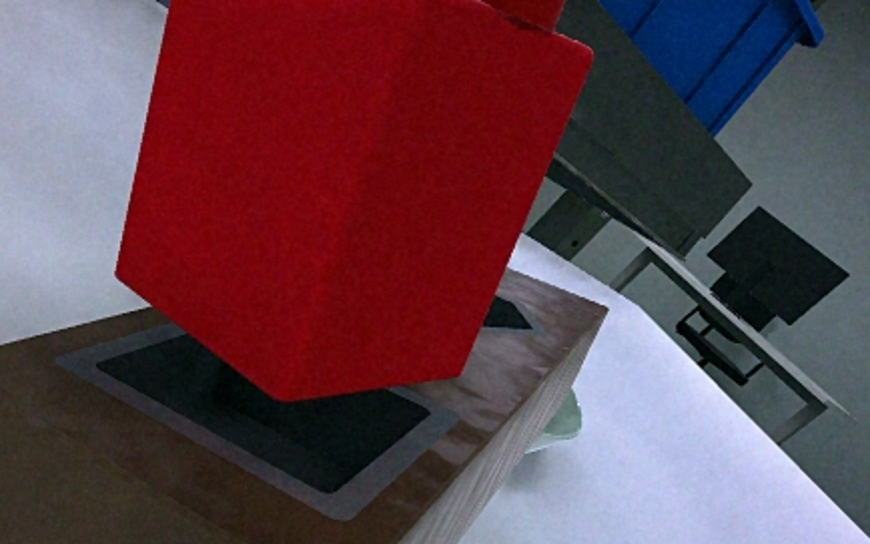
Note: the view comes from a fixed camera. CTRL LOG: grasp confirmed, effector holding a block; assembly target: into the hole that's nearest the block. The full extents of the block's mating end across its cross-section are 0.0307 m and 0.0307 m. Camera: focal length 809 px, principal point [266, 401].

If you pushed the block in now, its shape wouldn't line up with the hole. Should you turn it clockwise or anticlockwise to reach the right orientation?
Turn it anticlockwise.
